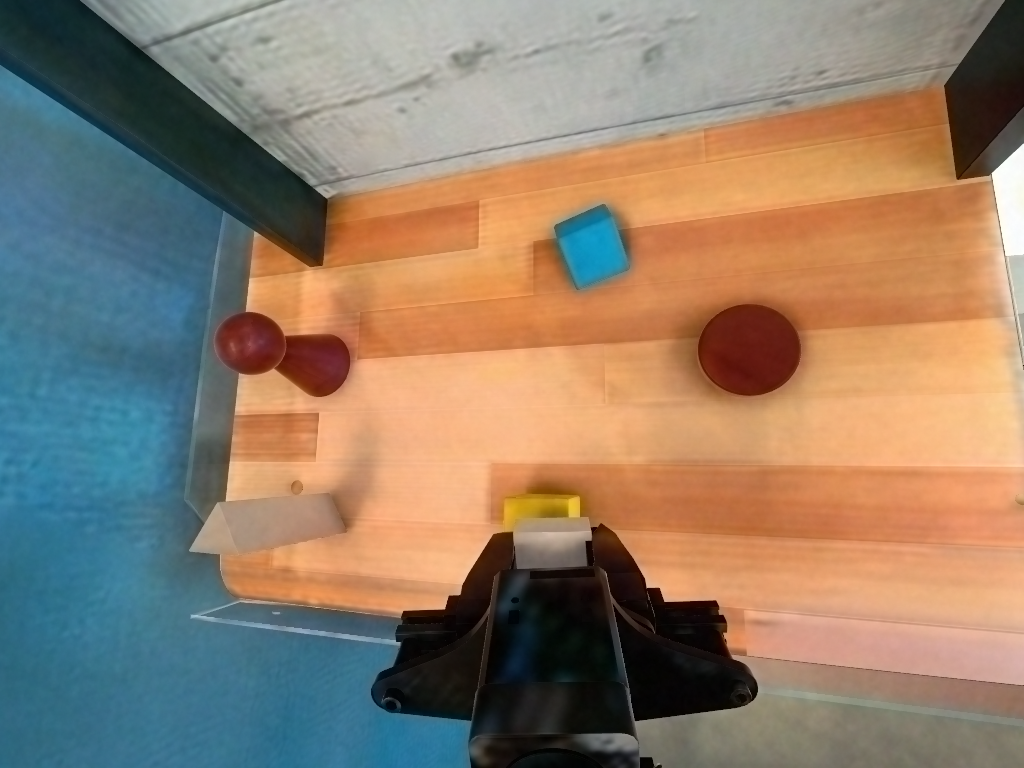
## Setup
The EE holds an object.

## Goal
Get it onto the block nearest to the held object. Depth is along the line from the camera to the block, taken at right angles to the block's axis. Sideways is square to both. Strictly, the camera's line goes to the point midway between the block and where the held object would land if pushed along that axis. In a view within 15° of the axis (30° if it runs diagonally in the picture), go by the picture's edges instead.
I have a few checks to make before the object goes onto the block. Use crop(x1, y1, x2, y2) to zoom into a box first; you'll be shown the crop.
crop(460, 440, 650, 630)
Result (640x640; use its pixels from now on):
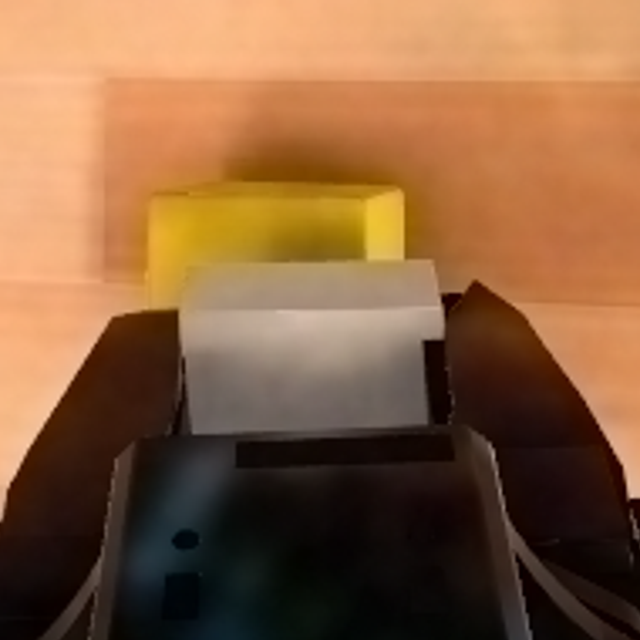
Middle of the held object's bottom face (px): (313, 379)
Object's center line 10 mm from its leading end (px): (314, 418)
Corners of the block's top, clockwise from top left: (144, 190), (367, 196), (369, 441), (141, 425)
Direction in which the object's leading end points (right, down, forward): [0.07, -0.10, 0.99]
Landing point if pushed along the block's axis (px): (334, 363)
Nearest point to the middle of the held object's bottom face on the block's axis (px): (228, 324)

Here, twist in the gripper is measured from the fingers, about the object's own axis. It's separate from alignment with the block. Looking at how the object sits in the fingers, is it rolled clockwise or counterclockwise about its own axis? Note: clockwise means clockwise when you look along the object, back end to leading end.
Clockwise

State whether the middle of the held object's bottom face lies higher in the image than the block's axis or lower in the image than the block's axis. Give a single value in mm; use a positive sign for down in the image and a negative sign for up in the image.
10.4

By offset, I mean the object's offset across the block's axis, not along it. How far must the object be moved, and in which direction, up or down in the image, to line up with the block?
10.4 mm up

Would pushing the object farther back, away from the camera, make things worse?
No

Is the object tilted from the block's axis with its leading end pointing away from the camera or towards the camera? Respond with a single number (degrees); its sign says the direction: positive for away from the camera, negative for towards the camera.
2.9
